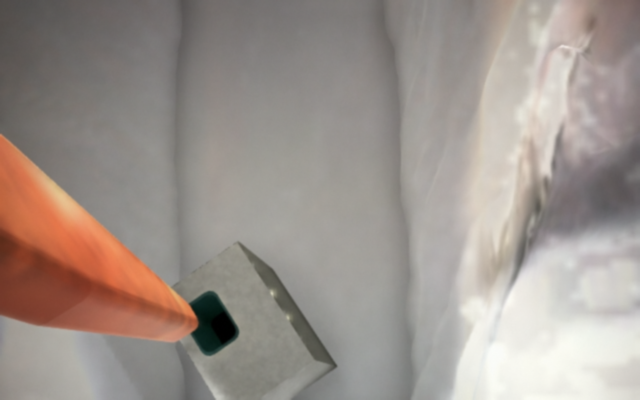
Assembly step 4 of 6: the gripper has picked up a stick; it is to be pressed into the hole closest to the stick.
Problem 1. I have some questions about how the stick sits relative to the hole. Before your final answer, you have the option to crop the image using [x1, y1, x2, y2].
[90, 180, 300, 390]
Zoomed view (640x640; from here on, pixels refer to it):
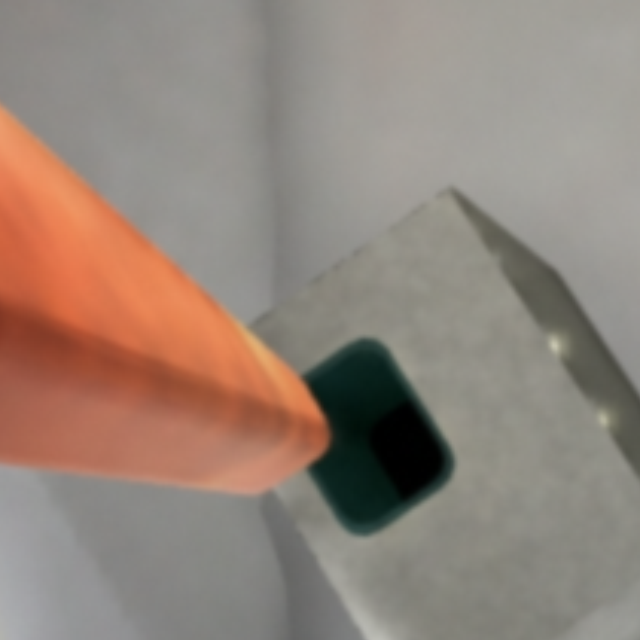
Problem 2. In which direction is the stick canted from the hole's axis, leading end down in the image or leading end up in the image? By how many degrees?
down, 1.4°
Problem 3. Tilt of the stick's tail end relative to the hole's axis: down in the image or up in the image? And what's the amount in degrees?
up, 1.4°
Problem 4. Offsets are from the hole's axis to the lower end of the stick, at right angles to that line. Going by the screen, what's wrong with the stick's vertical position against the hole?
It's low
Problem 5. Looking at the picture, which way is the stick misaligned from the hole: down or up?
Down
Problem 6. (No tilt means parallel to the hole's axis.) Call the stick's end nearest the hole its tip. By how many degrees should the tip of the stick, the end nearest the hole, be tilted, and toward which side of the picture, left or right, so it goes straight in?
6.1° to the right
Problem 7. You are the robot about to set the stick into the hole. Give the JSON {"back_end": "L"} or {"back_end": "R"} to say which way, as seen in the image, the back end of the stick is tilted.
{"back_end": "R"}
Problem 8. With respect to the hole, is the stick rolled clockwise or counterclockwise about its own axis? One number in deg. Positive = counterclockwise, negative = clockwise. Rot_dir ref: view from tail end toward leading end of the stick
-1.5
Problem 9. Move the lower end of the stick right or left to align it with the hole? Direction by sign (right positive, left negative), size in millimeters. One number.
-2.5
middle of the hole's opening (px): (364,436)
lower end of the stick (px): (273,435)
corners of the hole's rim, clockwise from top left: (275,405), (372,338), (454,467), (356,535)
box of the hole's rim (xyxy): [275, 338, 454, 535]
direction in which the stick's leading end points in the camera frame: [0.01, 0.25, 0.97]
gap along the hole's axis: 31.9 mm
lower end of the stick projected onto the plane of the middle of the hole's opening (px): (395,468)
